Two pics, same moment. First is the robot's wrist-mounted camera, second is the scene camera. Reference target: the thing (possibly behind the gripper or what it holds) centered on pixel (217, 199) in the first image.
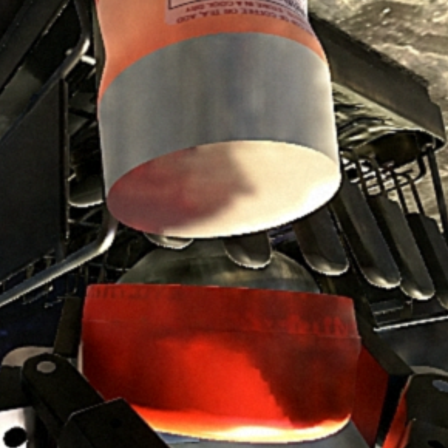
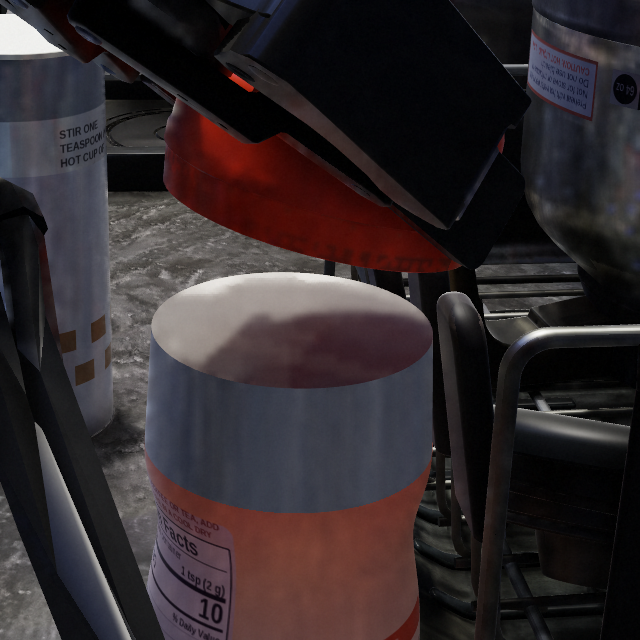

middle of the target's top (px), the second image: x=292, y=324
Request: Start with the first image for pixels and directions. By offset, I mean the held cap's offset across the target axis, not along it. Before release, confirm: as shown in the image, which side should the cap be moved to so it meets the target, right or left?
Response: Right
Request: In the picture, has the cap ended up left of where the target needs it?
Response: Yes
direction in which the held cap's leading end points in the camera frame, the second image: [-0.25, 0.92, 0.31]
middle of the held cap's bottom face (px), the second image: x=317, y=214
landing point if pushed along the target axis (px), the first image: x=204, y=204
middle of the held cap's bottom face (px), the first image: x=212, y=292
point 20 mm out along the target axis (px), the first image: x=223, y=263
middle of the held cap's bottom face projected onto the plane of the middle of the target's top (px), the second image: x=313, y=325
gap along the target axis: 27.6 mm
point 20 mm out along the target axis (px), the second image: x=295, y=245
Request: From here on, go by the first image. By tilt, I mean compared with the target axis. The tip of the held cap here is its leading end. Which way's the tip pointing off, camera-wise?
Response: Toward the camera.
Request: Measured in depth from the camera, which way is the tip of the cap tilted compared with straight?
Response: Toward the camera
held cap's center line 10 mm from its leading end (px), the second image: x=328, y=173
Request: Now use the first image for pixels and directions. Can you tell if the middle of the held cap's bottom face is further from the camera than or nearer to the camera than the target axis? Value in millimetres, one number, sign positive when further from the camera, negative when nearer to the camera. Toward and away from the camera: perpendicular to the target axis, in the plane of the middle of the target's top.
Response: 2.7
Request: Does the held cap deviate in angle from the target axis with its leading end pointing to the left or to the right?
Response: right
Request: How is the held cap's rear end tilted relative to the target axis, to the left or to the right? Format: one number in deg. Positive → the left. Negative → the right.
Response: 7
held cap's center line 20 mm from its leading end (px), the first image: x=210, y=363
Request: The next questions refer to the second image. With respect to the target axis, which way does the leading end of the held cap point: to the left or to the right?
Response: left
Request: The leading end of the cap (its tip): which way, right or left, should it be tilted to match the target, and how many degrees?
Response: Right, 12°
